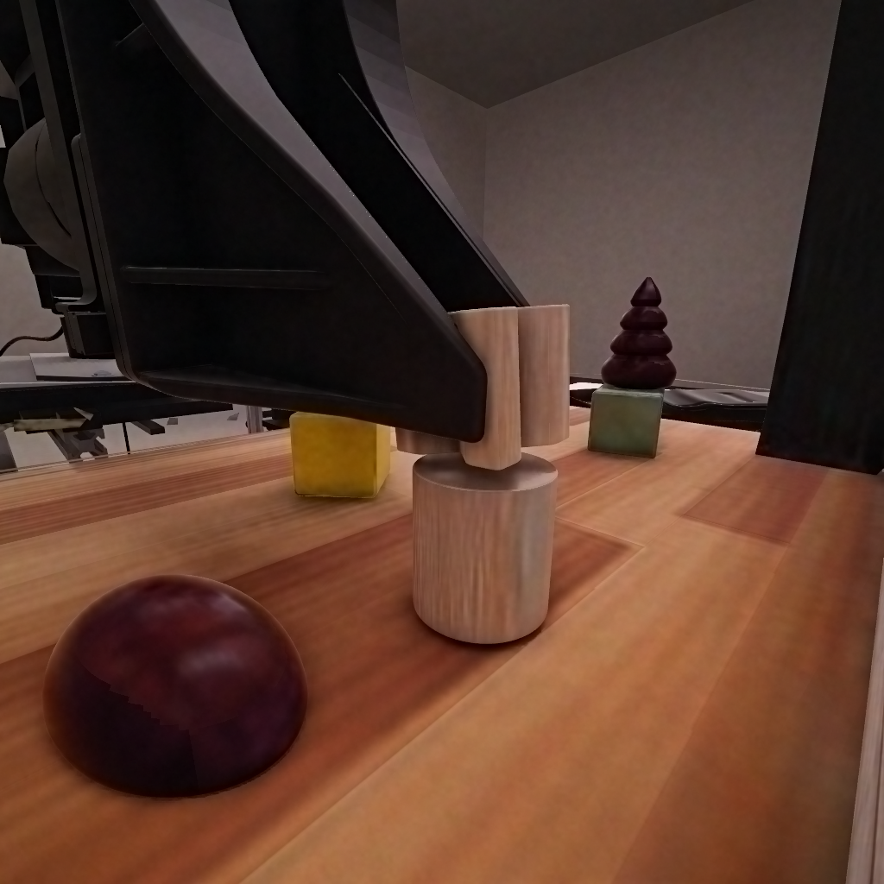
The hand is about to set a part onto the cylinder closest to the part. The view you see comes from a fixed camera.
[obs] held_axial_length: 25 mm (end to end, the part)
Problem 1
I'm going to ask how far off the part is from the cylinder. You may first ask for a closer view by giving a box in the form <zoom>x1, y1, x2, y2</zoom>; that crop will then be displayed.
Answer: <zoom>370, 220, 640, 490</zoom>
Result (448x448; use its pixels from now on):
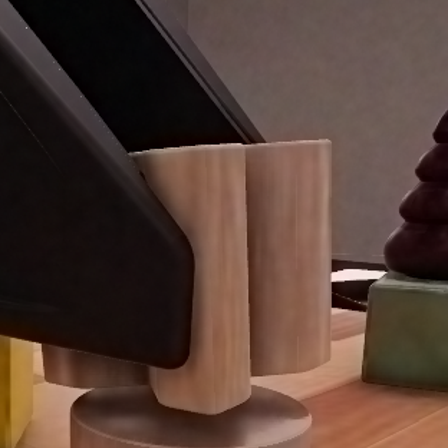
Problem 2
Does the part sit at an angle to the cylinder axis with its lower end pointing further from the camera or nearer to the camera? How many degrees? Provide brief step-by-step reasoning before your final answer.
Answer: If it were straight, the part would be seen about 76° from end-on
It's seen about 75° from end-on
Its back end leans 76 - 75 = 1° nearer to the camera, so its lower end points further from the camera
Answer: further, 1 degree
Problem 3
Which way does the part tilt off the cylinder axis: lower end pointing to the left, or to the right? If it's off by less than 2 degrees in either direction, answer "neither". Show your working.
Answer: Lower end at (188, 371)
20 mm back along its center line: (179, 197)
If it were straight, that would be at (193, 197)
The difference has a component of 14.0 px to the left
At about 9.07 px/mm, that's 14.0 / 9.07 = 1.5 mm
Its back end leans asin(1.5 / 20) = 4° that way, so its lower end points to the right
Answer: right
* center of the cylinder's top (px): (189, 406)
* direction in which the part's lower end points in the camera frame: [0.07, 0.96, 0.25]
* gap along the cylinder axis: 4.2 mm
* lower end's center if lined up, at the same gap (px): (190, 372)
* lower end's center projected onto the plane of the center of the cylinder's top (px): (186, 405)
